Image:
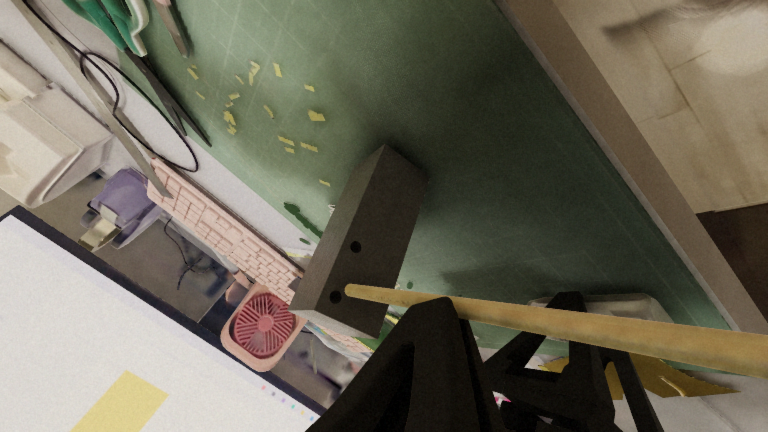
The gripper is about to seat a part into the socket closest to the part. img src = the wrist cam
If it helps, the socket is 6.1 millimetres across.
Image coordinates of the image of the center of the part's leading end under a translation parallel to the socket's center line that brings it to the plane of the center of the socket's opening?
[336, 291]

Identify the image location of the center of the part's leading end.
[349, 289]

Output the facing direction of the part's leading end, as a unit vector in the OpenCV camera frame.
[-0.52, 0.12, 0.84]

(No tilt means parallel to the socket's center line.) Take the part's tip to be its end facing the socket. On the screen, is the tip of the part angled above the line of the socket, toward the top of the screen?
Yes

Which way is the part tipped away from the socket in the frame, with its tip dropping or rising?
rising

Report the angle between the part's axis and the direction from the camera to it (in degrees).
26 deg

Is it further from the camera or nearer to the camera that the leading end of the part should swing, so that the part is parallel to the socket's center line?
Nearer

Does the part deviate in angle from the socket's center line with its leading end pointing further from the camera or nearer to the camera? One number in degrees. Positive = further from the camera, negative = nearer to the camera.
2

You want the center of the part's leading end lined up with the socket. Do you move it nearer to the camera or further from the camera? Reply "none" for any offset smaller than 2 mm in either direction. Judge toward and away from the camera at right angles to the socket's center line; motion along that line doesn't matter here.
none

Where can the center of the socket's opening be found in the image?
[335, 297]

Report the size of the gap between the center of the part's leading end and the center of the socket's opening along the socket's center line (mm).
13.7 mm

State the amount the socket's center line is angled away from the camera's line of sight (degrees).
25 deg

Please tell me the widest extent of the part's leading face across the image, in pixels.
13 px

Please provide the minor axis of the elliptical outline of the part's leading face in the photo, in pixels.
11 px

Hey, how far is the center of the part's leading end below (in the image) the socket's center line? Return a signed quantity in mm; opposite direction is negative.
-2.5

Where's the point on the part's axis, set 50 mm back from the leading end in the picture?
[420, 301]
